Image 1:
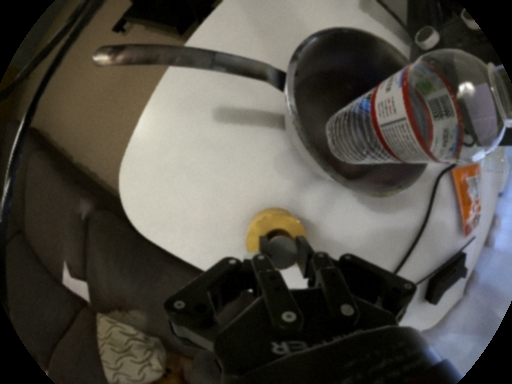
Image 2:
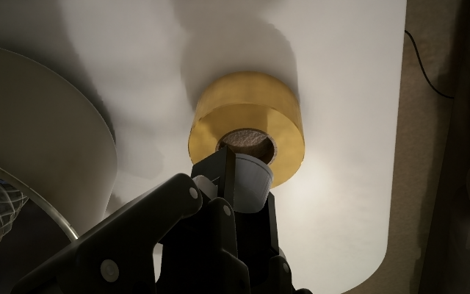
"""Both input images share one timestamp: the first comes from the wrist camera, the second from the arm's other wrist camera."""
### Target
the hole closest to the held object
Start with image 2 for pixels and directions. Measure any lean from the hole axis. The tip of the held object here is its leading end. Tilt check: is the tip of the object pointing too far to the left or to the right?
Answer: right
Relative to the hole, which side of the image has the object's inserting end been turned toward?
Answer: Right
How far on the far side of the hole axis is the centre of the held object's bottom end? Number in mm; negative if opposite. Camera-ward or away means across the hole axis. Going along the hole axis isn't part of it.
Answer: -1
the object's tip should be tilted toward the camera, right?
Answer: no
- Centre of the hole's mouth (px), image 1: (277,244)
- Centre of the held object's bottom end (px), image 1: (279,251)
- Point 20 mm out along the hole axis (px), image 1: (280,252)
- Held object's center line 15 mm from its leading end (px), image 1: (282,252)
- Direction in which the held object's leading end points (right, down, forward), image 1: [-0.03, 0.24, 0.97]
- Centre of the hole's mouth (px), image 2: (245,152)
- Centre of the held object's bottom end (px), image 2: (245,171)
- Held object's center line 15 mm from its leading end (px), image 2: (235,195)
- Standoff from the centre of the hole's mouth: 16 mm
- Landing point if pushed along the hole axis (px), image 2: (246,150)
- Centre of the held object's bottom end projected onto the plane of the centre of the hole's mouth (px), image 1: (277,245)
